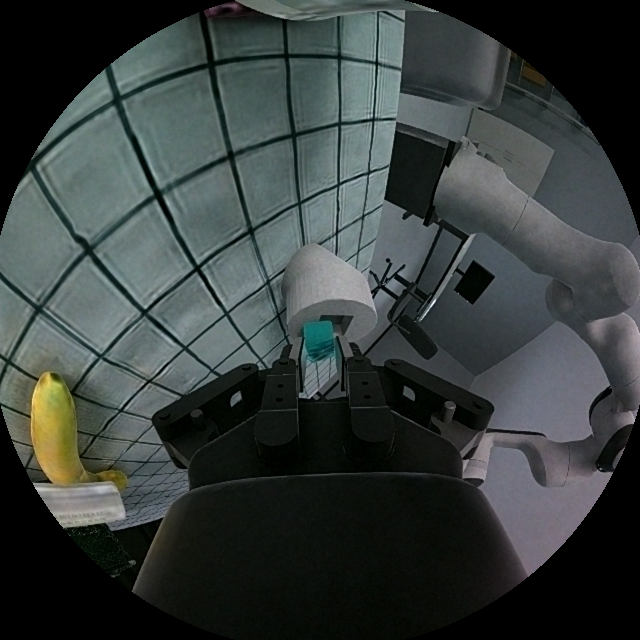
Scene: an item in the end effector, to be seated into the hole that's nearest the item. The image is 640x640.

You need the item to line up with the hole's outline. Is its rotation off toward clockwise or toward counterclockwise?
It's off toward counterclockwise.

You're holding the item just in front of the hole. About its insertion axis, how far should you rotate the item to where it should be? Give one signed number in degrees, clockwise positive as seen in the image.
+16°

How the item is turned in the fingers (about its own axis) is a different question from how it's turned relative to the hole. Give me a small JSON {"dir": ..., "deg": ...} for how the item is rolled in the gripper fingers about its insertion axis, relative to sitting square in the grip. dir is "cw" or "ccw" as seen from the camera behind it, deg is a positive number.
{"dir": "ccw", "deg": 5}

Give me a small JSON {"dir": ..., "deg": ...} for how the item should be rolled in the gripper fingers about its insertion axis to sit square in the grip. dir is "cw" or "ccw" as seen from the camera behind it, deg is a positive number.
{"dir": "cw", "deg": 5}

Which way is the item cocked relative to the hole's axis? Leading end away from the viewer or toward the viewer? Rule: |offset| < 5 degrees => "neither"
neither

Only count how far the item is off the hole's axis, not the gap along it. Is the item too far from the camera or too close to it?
Too far from the camera, by 3.2 mm.

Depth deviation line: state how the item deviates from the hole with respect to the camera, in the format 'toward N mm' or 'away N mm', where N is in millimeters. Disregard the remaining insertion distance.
away 3.2 mm
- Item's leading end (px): [319, 331]
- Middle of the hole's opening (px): [332, 327]
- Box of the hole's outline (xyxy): [313, 314, 354, 337]
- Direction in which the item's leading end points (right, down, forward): [-0.08, -0.82, 0.56]

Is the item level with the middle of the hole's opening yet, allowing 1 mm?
Yes
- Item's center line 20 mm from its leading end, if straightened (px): [322, 355]
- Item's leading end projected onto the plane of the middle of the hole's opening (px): [319, 331]
